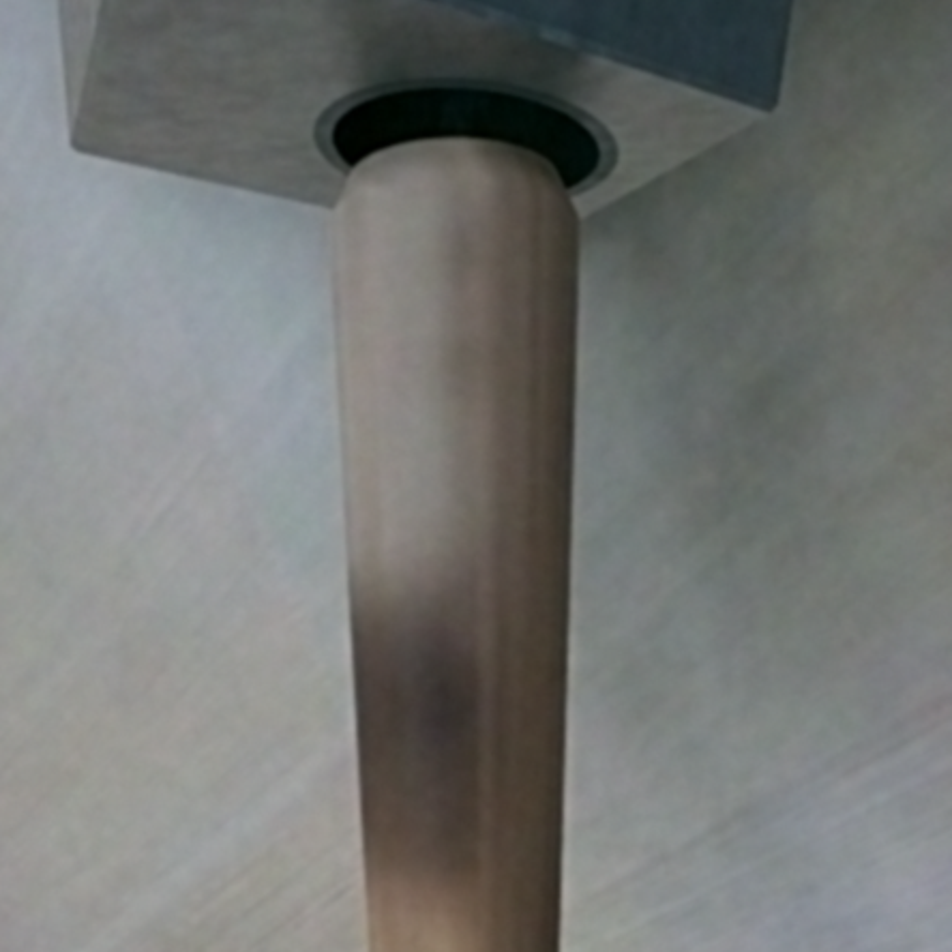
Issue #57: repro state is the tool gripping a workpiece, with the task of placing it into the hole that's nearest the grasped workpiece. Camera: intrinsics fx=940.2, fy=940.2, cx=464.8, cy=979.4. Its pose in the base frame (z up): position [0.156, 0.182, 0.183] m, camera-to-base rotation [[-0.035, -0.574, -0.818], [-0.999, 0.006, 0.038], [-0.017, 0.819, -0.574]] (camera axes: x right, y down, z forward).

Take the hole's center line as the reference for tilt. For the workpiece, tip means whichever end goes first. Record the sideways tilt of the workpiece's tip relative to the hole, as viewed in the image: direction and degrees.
Left, 4°
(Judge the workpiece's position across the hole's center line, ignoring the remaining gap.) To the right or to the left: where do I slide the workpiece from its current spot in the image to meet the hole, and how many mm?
To the right, 1 mm
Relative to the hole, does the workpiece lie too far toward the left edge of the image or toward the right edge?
It lies too far toward the left edge.
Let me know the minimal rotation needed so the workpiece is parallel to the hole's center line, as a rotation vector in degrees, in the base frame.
[-2, 0, -3]
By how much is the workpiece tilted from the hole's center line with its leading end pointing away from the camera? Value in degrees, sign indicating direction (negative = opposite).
0
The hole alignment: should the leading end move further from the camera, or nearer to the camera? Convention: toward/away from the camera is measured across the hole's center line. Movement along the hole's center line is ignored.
Further
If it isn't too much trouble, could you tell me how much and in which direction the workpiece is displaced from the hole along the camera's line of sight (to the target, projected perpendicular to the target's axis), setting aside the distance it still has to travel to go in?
3 mm toward the camera
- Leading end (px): (453, 183)
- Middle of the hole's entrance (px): (466, 152)
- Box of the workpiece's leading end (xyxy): [340, 133, 566, 223]
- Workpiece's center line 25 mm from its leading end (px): (457, 452)
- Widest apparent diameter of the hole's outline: 269 px
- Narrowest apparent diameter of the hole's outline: 113 px
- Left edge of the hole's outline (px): (332, 142)
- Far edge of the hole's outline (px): (463, 202)
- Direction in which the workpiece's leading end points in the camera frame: [-0.01, -0.92, -0.39]
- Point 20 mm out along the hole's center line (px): (457, 371)
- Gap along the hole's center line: 4 mm
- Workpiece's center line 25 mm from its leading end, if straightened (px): (443, 452)
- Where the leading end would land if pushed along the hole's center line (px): (455, 140)
